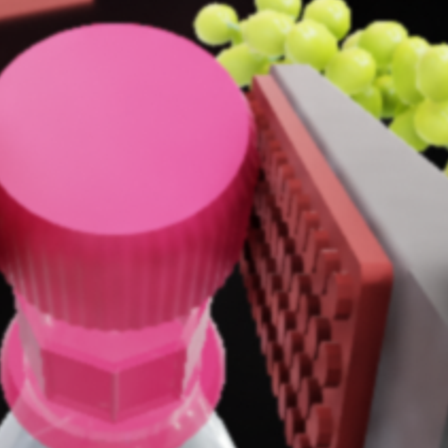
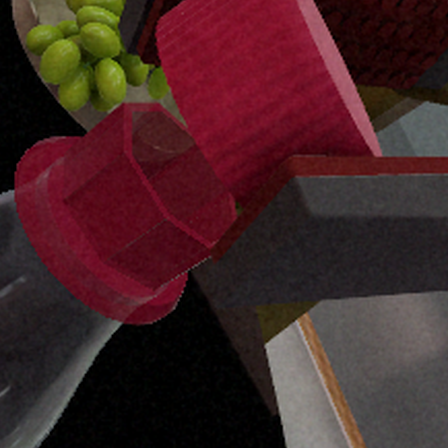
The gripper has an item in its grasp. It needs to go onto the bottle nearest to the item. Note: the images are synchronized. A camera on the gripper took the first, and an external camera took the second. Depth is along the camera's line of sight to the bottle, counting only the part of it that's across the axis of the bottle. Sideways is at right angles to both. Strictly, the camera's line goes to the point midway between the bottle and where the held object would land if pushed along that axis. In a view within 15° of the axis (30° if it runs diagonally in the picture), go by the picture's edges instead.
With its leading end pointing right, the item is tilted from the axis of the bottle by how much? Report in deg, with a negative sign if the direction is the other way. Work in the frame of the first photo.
1.1
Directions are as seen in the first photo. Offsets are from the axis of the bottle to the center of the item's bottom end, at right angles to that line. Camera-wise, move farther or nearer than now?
Nearer
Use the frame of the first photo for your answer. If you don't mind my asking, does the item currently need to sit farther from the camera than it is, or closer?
closer
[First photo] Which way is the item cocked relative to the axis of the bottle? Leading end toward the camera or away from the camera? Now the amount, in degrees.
away, 6.4°
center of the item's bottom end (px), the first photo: (116, 218)
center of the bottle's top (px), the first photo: (113, 288)
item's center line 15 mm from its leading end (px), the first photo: (115, 129)
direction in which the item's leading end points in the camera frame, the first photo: [0.00, 0.41, 0.91]
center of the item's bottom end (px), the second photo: (229, 128)
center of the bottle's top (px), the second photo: (185, 175)
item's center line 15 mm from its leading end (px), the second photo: (329, 67)
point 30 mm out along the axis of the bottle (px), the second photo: (365, 45)
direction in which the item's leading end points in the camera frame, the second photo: [-0.86, 0.38, 0.35]
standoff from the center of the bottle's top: 10.2 mm
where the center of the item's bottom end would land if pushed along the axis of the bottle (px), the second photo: (174, 169)
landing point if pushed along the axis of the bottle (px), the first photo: (115, 273)
